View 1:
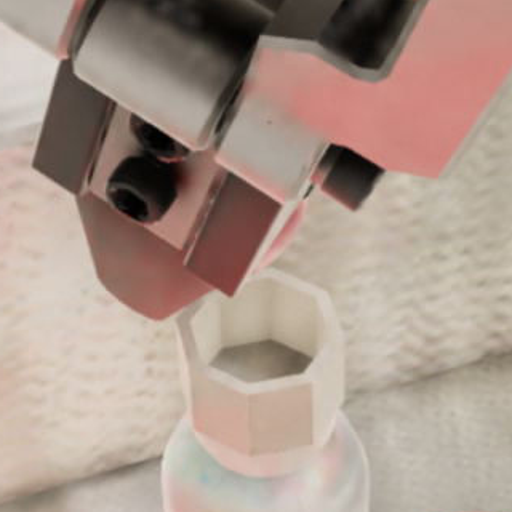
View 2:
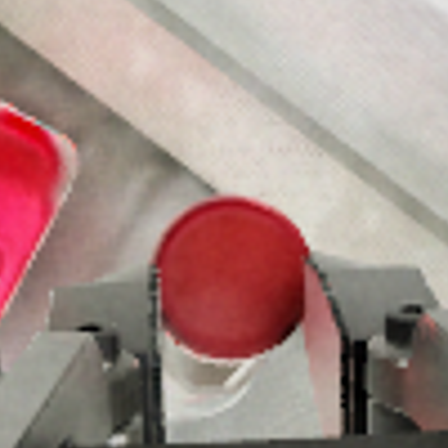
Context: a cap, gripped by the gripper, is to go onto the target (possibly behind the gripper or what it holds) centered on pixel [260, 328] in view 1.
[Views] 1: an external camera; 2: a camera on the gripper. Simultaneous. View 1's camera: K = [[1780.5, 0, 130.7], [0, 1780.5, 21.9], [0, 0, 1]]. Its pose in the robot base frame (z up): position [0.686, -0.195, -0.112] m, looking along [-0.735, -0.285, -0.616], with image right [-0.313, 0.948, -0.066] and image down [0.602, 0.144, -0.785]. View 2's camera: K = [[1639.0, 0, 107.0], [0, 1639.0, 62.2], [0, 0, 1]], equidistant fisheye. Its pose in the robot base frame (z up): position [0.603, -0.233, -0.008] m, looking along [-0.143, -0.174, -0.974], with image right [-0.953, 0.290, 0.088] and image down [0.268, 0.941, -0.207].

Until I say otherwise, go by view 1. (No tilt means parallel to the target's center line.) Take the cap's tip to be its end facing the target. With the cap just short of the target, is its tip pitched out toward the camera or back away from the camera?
Back away from the camera
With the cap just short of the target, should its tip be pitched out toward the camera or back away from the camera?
Out toward the camera
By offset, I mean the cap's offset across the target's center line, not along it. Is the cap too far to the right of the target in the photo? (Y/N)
N
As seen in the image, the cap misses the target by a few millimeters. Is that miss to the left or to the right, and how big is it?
To the left, 6.0 mm
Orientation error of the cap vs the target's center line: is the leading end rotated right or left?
Right
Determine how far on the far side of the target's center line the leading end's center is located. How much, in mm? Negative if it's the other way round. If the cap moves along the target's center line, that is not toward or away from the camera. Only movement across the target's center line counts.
4.4
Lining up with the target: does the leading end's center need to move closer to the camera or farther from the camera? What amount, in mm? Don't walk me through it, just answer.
Closer, 4.4 mm
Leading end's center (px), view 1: (196, 205)
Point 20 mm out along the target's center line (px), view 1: (255, 190)
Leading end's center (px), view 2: (228, 285)
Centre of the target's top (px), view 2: (212, 341)
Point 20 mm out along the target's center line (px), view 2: (234, 335)
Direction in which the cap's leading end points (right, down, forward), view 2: [0.04, 0.22, 0.97]
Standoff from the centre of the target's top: 14.1 mm
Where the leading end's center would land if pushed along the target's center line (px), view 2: (213, 292)
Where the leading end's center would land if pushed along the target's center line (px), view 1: (202, 299)
